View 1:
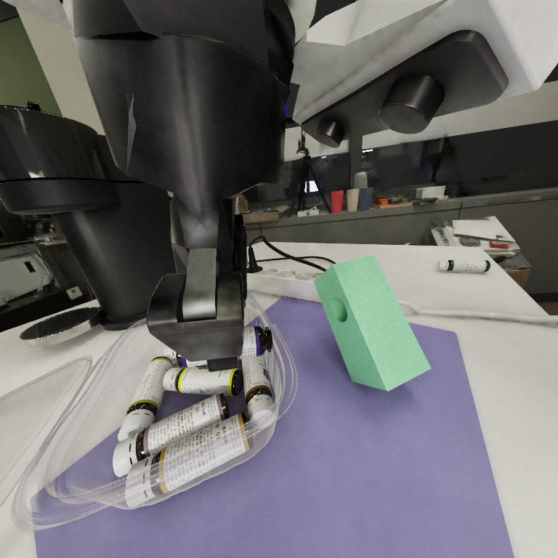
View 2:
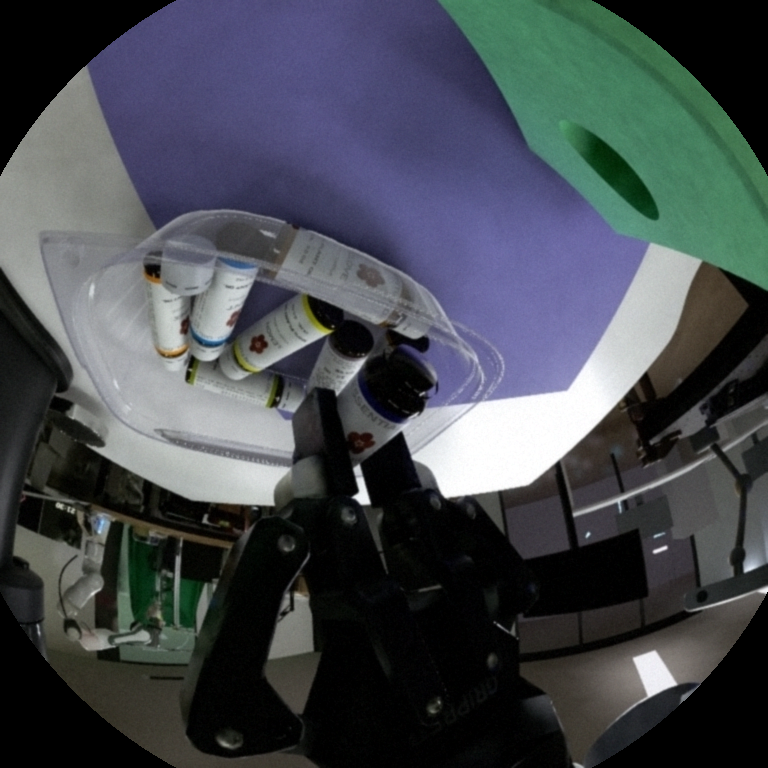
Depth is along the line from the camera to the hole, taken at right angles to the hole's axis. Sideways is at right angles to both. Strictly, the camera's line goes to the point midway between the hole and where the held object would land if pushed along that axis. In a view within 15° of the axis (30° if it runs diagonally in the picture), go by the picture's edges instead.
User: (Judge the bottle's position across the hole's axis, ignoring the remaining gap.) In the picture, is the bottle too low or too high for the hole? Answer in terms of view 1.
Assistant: It's too low in the picture.
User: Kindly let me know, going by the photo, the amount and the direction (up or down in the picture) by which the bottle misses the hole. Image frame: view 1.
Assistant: Down, 5.8 mm
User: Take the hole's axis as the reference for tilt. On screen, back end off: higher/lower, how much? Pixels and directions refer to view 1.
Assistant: Higher, 10°
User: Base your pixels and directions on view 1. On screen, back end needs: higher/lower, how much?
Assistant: Lower, 10°
